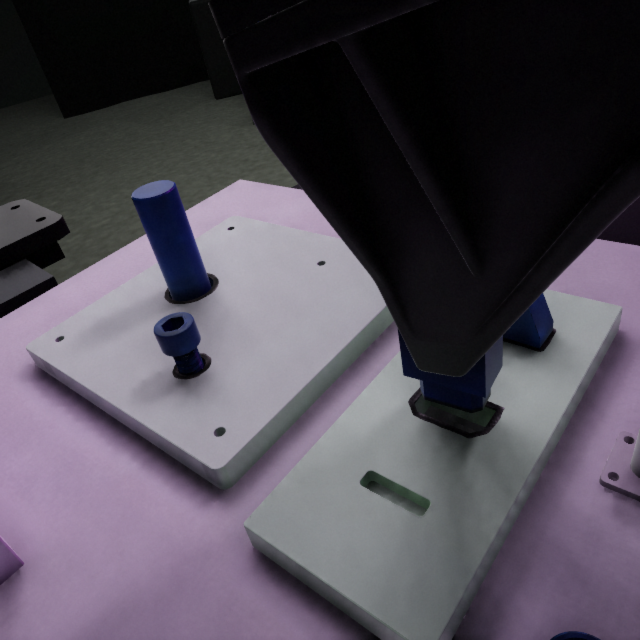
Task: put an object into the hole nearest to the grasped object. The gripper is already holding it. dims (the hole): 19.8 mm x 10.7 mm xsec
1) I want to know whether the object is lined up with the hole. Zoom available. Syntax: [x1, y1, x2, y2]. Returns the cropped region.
[380, 330, 510, 460]
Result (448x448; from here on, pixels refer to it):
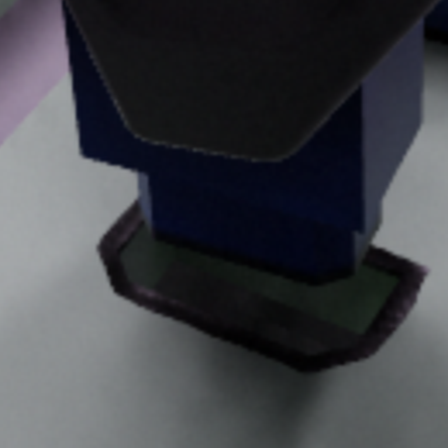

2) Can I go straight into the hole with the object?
Not yet. Turn the object 6° clockwise, as seen from its top. Then guide it straight in.

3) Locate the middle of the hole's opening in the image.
(249, 271)

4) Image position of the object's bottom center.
(253, 227)

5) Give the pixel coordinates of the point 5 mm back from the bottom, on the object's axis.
(251, 178)

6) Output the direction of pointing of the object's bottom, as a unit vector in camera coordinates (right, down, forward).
[0.18, 0.80, 0.57]

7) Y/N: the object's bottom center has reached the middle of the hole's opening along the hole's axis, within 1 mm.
No

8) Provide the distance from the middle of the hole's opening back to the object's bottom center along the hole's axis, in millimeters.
4

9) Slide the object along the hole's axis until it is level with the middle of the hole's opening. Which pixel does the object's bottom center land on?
(255, 267)

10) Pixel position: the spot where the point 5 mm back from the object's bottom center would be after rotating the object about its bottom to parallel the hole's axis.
(252, 179)
